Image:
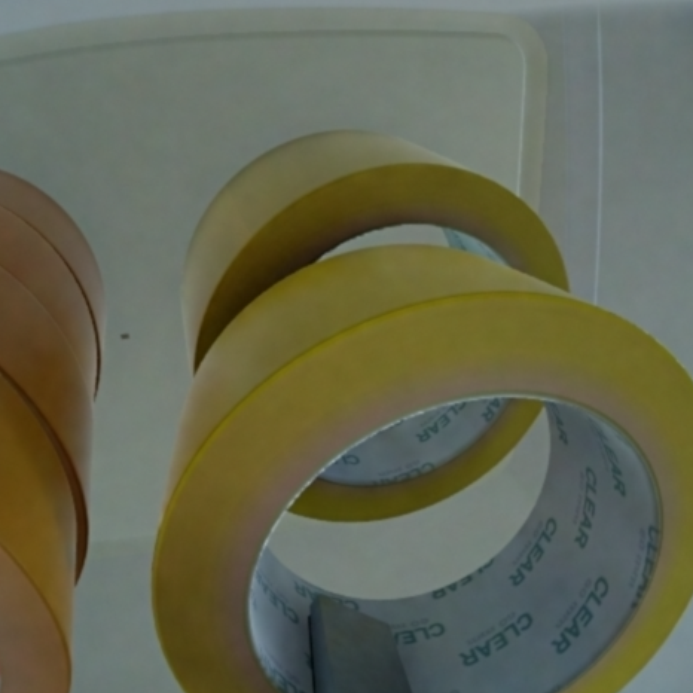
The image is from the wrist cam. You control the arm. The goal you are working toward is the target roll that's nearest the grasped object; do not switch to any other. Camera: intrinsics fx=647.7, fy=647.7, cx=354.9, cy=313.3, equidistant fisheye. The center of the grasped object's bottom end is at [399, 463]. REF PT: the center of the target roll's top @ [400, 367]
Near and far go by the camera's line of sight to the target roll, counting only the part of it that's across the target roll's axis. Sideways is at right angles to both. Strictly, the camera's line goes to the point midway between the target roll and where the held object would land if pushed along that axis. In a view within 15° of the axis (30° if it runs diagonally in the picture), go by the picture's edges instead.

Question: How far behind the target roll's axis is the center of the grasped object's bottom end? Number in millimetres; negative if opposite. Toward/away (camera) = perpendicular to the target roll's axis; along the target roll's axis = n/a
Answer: 11.9
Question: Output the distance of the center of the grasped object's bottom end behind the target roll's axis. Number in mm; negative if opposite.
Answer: 11.9
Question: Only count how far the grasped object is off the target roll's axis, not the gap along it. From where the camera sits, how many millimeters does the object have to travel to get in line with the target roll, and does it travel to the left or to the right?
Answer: 15.1 mm, to the right
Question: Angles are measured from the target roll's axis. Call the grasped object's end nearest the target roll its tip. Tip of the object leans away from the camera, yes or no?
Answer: Yes
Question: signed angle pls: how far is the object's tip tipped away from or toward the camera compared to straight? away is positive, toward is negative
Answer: +13°
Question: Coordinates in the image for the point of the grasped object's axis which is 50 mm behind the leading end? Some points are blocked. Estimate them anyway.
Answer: [455, 569]
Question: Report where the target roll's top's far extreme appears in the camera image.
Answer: [473, 484]
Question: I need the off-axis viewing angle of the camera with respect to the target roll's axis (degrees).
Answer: 36 degrees
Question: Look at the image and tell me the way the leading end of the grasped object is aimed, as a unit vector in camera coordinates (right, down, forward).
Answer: [-0.17, -0.23, 0.96]
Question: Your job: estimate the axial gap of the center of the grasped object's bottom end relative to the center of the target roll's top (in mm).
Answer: 20.4 mm
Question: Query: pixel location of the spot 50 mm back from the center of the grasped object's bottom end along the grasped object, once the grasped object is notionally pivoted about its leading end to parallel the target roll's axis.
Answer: [479, 596]
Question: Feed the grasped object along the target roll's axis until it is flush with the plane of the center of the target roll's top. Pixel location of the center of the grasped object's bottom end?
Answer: [375, 423]
